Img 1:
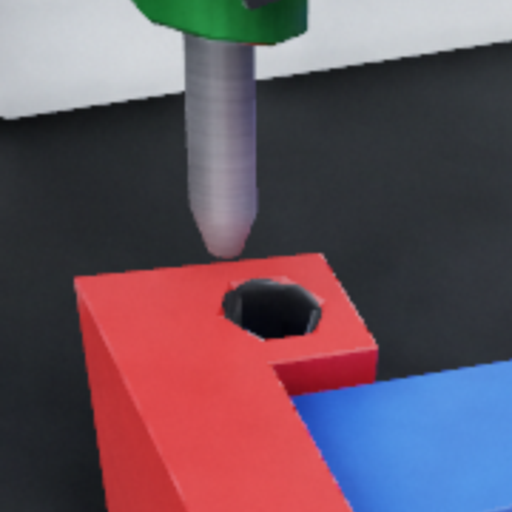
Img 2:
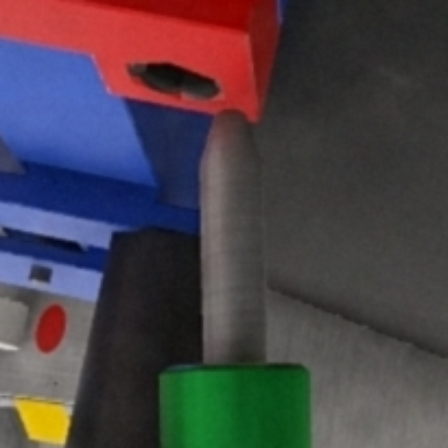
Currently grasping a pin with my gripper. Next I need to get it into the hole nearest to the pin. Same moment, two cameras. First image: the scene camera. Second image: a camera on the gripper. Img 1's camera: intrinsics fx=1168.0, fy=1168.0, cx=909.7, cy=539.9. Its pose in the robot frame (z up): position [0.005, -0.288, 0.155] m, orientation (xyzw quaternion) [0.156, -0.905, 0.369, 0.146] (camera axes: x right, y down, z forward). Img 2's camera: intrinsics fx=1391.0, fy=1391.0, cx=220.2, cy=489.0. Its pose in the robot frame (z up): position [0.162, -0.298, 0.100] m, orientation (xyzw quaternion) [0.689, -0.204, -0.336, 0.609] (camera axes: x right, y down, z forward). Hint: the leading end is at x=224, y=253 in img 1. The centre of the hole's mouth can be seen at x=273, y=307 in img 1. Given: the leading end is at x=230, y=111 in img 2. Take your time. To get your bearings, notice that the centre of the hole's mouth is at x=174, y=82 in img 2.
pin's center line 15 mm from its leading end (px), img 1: x=221, y=113
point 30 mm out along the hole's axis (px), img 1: x=275, y=54
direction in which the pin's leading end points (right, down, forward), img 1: [-0.29, 0.79, 0.54]
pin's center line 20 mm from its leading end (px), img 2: x=234, y=324
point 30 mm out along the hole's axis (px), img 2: x=107, y=384
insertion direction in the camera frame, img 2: [0.21, -0.98, 0.03]
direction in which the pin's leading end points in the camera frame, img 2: [-0.02, -1.00, -0.03]
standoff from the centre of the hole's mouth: 2.6 mm
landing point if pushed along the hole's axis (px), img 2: x=236, y=84
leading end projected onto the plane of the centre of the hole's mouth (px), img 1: x=225, y=272

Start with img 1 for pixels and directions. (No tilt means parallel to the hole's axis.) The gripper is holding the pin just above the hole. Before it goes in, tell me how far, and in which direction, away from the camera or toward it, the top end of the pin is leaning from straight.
14 degrees, away from the camera

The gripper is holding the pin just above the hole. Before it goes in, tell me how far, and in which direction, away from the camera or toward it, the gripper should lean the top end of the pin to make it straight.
14 degrees, toward the camera

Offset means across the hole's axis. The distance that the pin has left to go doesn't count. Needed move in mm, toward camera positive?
5.1 mm

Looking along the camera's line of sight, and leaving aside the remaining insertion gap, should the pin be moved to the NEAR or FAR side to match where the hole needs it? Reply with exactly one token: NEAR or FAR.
NEAR

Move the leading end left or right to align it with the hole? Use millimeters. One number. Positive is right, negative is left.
4.5

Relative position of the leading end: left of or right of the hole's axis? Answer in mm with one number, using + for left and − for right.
4.5

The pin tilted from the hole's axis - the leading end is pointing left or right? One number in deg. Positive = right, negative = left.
0
